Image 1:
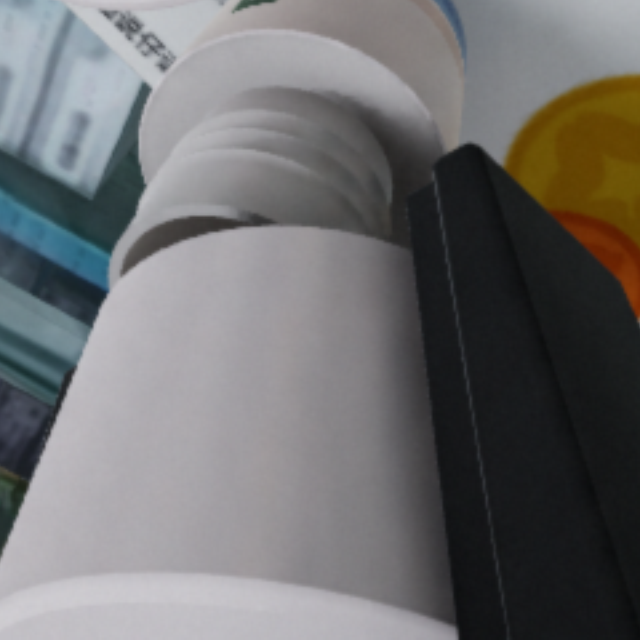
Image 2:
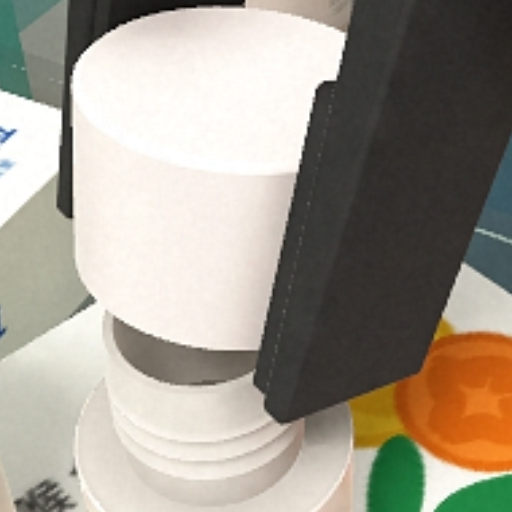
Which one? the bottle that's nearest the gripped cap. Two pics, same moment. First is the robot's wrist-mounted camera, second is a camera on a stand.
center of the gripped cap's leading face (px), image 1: [305, 378]
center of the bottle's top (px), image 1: [230, 312]
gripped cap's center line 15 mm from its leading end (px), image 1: [287, 544]
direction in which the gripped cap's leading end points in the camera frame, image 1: [0.12, -0.60, 0.79]
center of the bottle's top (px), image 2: [201, 317]
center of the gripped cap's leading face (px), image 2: [227, 252]
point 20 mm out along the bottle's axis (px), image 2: [188, 202]
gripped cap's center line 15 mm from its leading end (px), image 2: [234, 157]
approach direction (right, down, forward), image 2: [0.04, 0.73, 0.68]
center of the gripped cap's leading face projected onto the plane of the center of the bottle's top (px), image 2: [228, 272]
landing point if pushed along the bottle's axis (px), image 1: [314, 348]
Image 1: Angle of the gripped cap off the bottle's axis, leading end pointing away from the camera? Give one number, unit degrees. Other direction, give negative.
-4.1
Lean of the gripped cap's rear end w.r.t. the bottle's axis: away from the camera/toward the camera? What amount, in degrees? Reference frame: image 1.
away, 4.1°
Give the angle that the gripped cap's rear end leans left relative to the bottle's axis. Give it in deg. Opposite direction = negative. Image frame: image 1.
-8.6
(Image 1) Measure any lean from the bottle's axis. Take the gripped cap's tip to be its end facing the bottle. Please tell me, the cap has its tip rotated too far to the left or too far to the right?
Too far to the left.
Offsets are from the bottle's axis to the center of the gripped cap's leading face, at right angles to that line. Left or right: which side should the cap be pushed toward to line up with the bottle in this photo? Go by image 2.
left
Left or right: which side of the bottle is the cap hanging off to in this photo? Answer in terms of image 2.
right
